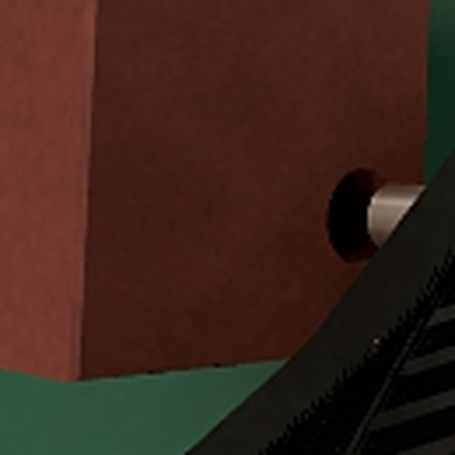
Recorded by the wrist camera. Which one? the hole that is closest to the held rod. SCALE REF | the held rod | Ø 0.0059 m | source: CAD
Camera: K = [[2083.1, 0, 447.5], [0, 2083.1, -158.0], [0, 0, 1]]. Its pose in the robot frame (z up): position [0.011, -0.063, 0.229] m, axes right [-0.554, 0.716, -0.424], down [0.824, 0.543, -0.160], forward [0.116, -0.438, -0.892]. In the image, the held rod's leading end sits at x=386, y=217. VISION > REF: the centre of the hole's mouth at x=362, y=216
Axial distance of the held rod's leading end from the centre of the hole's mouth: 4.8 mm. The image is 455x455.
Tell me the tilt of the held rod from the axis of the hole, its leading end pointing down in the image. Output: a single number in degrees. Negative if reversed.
1
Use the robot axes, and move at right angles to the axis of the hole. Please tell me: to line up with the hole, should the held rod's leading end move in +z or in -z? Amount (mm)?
-z, 2 mm
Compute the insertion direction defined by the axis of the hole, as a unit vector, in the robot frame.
[0.53, -0.79, -0.32]
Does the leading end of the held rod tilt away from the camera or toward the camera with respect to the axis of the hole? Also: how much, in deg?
Toward, 1°
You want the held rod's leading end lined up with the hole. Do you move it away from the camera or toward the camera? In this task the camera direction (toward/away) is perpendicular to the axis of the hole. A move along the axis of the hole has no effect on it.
Away
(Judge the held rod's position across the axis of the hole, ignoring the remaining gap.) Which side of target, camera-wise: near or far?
Near.
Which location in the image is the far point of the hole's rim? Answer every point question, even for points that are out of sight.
x=396, y=220
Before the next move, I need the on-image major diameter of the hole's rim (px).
99 px
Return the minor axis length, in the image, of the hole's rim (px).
69 px
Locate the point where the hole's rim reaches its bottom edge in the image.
x=357, y=266
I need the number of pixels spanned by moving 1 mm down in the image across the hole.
11.1
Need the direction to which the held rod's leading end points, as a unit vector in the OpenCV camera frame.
[-0.73, 0.07, 0.68]
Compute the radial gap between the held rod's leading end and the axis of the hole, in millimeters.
2 mm
